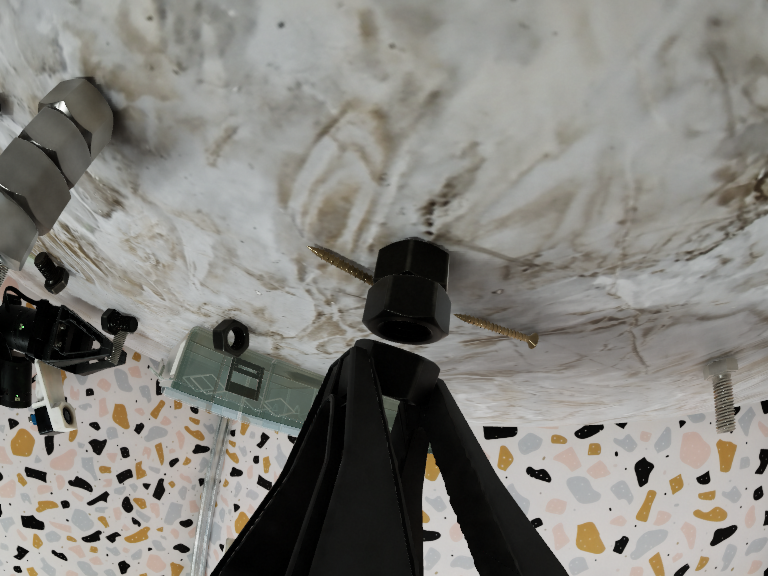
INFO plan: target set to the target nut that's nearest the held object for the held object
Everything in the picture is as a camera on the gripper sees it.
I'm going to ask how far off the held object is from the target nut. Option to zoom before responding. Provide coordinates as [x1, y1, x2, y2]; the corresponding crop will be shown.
[340, 280, 510, 450]
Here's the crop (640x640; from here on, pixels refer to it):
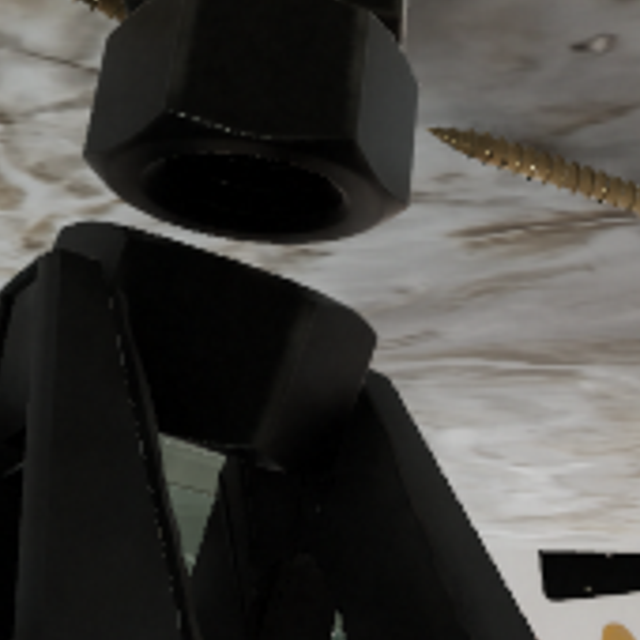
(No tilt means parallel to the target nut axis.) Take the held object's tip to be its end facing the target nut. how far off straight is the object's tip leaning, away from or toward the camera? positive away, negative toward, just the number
-12°
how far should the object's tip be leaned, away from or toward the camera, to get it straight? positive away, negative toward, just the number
+12°
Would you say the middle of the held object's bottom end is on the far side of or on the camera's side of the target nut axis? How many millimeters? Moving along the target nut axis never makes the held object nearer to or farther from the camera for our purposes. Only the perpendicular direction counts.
far side, 2 mm
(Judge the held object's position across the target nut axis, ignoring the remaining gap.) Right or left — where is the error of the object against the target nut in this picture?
Left
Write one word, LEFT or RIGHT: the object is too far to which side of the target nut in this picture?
LEFT
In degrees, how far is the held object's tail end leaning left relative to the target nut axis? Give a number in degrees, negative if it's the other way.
11
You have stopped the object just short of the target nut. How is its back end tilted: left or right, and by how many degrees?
Left, 11°
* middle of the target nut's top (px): [243, 197]
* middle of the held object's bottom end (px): [223, 269]
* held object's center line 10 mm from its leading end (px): [176, 402]
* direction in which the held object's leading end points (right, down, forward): [0.34, -0.91, 0.25]
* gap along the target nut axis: 5 mm
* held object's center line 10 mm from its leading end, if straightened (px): [202, 406]
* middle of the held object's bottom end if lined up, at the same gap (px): [233, 263]
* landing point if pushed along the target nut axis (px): [234, 203]
